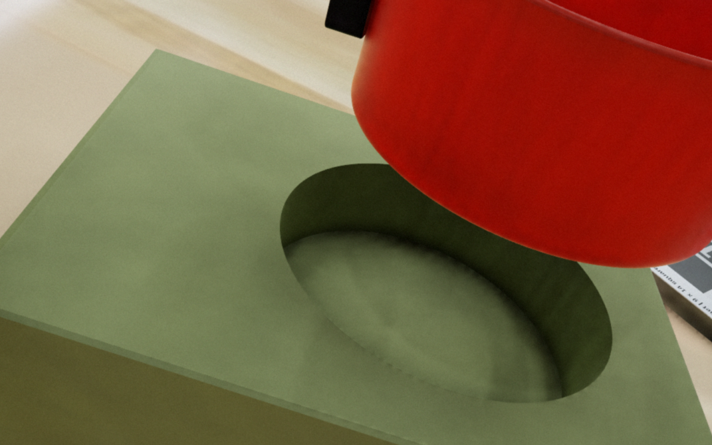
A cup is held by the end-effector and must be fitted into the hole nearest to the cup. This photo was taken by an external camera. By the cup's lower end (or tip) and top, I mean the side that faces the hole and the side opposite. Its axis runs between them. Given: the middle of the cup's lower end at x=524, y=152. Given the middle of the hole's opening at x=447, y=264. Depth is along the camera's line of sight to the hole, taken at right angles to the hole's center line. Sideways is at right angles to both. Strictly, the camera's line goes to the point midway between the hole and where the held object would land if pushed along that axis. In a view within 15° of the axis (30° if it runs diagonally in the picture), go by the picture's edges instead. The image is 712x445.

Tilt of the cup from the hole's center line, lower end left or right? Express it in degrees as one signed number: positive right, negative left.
+1
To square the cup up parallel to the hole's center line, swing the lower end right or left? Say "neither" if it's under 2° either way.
neither
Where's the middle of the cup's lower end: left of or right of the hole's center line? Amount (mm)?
Right, 2.7 mm
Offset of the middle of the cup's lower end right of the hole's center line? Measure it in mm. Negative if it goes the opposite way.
+2.7
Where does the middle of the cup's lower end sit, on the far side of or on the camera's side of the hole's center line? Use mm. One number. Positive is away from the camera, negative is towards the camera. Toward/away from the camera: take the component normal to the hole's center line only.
+3.1
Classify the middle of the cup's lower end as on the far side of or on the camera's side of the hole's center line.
Far side
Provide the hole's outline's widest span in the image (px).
359 px
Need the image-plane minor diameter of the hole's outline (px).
196 px
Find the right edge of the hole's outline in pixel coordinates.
x=611, y=349
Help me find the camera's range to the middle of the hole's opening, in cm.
16.2 cm
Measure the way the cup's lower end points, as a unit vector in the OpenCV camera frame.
[-0.25, 0.75, 0.61]
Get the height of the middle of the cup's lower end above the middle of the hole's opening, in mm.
28.3 mm
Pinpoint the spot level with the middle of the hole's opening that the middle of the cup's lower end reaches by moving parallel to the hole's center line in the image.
x=462, y=263
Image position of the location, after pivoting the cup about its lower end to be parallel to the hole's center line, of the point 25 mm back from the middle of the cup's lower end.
x=592, y=28
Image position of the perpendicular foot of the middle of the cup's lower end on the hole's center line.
x=507, y=151
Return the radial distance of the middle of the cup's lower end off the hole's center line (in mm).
4.1 mm
